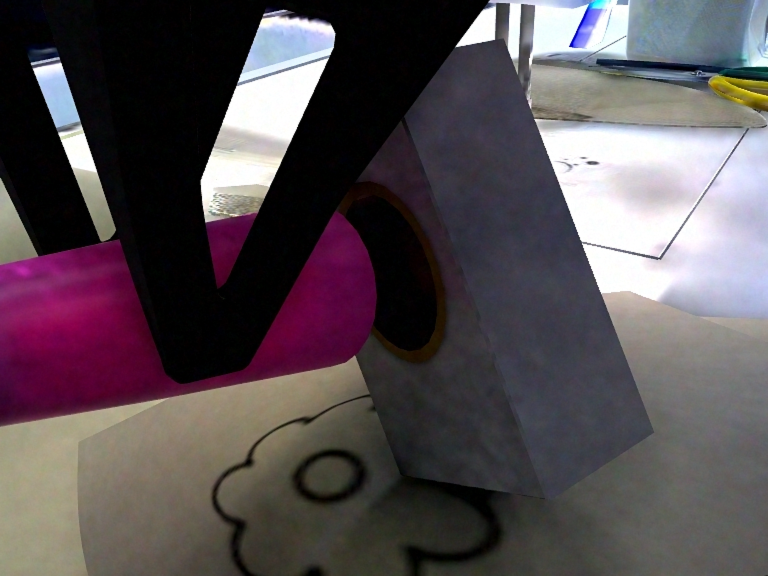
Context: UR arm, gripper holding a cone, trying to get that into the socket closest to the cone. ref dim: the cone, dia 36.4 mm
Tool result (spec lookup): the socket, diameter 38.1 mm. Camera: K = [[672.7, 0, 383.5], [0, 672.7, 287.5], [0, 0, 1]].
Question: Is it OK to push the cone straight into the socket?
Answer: No. Swing the cone's back end 6.3° toward the bottom of the picture and 19.8° away from the viewer, pivoting on its leading end. Move the cone 3 mm toward the bottom of the picture. Then guide it straight in.
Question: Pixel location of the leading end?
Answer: (314, 285)
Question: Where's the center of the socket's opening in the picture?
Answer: (386, 274)
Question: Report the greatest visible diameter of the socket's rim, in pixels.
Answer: 165 px
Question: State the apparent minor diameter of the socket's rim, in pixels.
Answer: 79 px
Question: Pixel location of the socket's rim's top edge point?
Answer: (358, 196)
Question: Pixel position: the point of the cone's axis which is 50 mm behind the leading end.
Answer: (94, 328)
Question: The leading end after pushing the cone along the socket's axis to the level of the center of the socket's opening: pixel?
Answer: (381, 261)
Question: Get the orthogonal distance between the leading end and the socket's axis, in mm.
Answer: 3 mm
